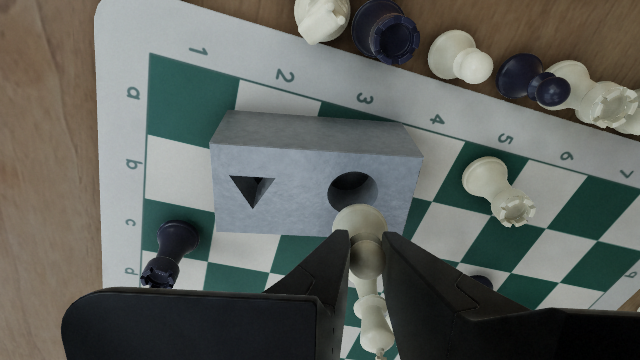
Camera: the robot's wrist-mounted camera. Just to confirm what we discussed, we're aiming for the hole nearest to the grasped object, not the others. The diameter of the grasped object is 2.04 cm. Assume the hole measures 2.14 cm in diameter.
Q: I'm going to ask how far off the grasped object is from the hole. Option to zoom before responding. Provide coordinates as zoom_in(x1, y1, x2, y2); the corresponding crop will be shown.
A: zoom_in(230, 110, 480, 360)
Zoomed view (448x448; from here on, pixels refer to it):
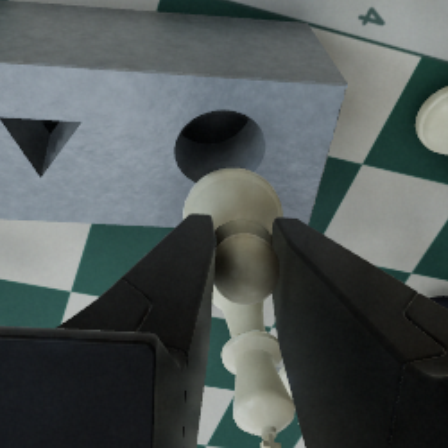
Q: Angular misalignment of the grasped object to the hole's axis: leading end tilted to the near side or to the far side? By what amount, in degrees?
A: Far side, 19°
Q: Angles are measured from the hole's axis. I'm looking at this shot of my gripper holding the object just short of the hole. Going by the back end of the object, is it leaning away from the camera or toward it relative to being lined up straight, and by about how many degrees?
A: Toward the camera, 19°
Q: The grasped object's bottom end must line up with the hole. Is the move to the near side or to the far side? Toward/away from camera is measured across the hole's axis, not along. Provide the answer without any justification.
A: Near side
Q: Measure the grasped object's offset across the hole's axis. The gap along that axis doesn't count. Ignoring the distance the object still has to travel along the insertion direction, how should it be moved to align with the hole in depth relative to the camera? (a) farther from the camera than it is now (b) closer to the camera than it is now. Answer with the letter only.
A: b
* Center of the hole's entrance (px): (220, 150)
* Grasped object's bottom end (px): (231, 213)
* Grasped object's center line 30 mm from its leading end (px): (246, 277)
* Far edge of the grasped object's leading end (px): (241, 257)
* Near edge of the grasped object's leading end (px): (221, 167)
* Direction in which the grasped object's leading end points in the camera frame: [0.03, -0.21, 0.98]
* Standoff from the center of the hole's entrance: 19 mm
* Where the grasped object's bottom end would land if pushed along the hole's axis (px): (220, 163)
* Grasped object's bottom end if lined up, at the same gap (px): (231, 199)
